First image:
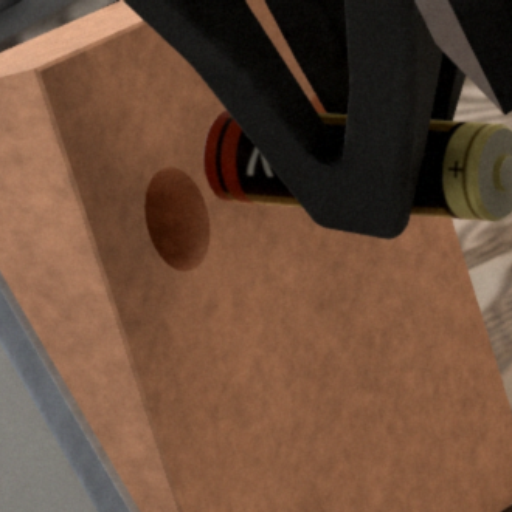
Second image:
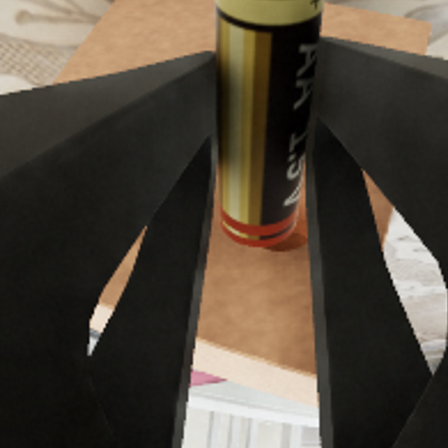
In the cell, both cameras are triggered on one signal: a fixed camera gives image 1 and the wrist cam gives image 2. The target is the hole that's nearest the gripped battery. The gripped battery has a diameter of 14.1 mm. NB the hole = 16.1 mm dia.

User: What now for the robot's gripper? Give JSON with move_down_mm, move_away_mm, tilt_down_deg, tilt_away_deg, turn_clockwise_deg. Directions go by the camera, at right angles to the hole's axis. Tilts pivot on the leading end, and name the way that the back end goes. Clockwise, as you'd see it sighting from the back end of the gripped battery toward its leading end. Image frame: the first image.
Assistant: {"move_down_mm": 7.9, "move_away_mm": -0.3, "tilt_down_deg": -14, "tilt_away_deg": 1, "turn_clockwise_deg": 0}
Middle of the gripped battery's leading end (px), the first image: (227, 154)
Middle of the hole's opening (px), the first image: (177, 219)
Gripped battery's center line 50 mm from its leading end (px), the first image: (509, 173)
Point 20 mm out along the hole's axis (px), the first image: (283, 195)
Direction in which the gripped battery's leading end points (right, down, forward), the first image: [-0.83, -0.08, 0.54]
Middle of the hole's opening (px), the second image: (281, 216)
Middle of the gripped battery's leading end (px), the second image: (257, 219)
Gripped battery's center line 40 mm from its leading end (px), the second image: (268, 19)
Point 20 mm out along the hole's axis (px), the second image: (275, 159)
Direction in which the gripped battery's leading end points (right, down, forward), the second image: [-0.05, 0.74, 0.67]
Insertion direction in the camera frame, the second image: [0.08, 0.59, 0.81]
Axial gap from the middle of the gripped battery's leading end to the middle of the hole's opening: 11.4 mm
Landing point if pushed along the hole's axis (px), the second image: (262, 247)
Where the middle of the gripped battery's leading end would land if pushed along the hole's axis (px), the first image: (167, 168)
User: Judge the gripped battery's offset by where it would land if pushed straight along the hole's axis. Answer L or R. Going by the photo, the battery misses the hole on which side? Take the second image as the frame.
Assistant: L
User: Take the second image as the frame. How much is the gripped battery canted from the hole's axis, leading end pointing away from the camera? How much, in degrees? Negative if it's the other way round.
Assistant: -11
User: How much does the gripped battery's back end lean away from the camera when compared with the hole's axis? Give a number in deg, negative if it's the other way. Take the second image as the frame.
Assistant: 11
